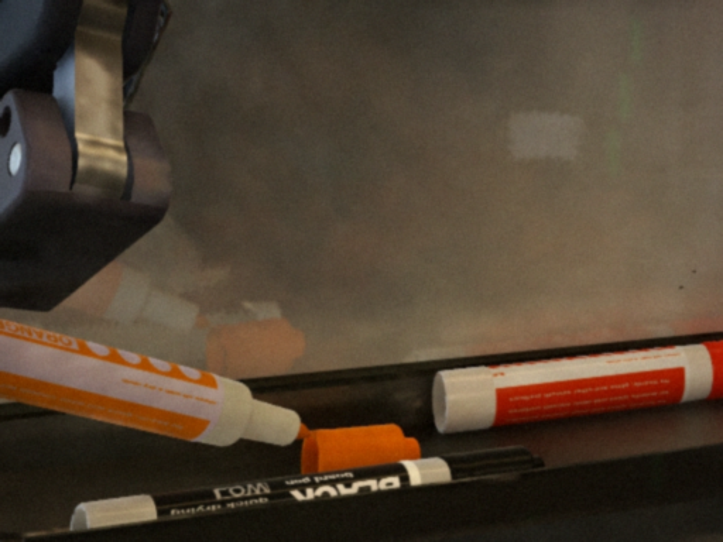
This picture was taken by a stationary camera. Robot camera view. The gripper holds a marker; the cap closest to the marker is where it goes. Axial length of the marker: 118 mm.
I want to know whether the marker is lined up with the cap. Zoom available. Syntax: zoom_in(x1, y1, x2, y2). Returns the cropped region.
zoom_in(180, 320, 370, 510)
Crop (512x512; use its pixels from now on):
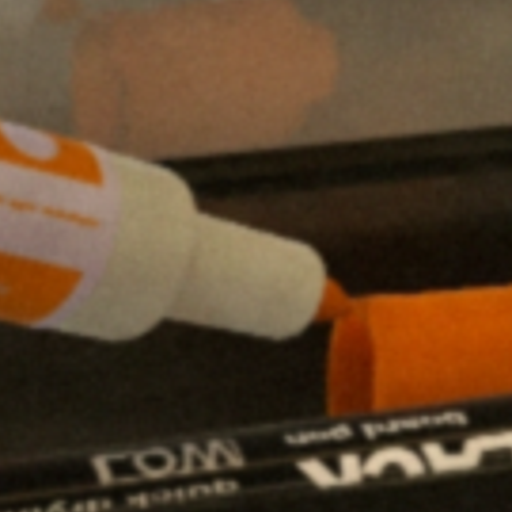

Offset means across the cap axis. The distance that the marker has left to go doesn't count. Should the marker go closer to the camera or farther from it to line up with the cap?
Farther

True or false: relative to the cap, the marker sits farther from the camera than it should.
False

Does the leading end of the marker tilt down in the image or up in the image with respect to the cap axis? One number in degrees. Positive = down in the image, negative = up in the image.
15

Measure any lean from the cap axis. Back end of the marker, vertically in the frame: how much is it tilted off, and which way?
15°, up

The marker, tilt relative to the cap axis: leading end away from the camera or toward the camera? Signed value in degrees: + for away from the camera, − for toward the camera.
21

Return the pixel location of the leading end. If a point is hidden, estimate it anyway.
(347, 306)

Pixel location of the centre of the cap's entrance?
(352, 388)

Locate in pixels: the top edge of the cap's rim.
(351, 317)

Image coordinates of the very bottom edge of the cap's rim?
(354, 460)

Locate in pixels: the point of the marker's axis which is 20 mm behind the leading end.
(189, 253)

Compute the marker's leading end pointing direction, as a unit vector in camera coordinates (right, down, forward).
[0.74, 0.31, 0.59]

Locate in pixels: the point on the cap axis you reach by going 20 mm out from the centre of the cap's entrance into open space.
(158, 394)

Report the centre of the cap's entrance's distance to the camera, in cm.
43.1 cm

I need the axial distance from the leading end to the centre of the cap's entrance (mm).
2 mm

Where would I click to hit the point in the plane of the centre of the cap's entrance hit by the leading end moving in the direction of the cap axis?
(364, 306)
